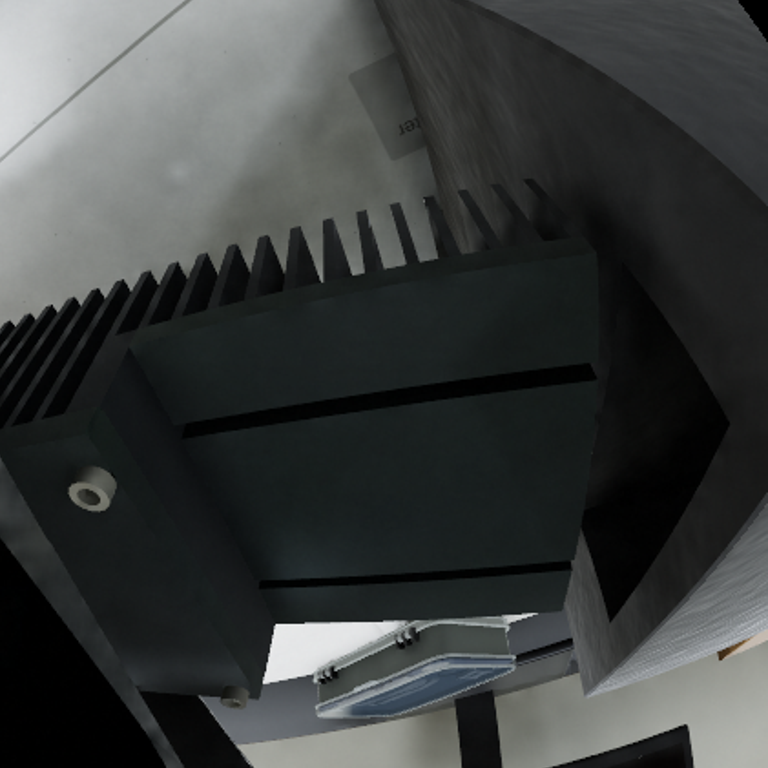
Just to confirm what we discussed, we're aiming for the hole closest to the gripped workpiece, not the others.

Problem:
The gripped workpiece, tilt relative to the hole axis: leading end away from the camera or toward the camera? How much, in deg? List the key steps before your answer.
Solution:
If it were straight, the gripped workpiece would be seen about 72° from end-on
It's seen about 77° from end-on
Its tail end leans 77 - 72 = 5° away from the camera, so its leading end points toward the camera
So: toward, 5 degrees
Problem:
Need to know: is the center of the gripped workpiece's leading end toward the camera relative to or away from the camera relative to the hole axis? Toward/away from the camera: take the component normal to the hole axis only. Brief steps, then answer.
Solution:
Leading end at (569, 422), hole at (629, 484)
Gap along the axis ≈ 7.7 mm
Pushed straight in, it lands at (617, 406)
Its miss has a component of 8.7 px toward the camera
Scale that way ≈ 2.65 px/mm
Offset = 8.7 / 2.65 = 3.3 mm
So: toward
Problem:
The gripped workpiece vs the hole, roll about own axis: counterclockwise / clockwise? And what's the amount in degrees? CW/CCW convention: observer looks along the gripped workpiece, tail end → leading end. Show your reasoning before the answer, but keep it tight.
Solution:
Across its leading end, its midline runs from (554, 557) to (561, 210)
Matched to the hole, that would run from (548, 520) to (585, 245)
So it's rolled about 14° counterclockwise
So: counterclockwise, 14 degrees
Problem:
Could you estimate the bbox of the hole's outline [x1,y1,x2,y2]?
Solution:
[575, 261, 730, 623]
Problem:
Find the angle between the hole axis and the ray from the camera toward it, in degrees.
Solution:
67 degrees
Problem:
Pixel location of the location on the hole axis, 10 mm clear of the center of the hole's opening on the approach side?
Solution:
(568, 504)
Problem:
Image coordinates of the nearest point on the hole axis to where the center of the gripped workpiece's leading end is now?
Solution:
(582, 499)
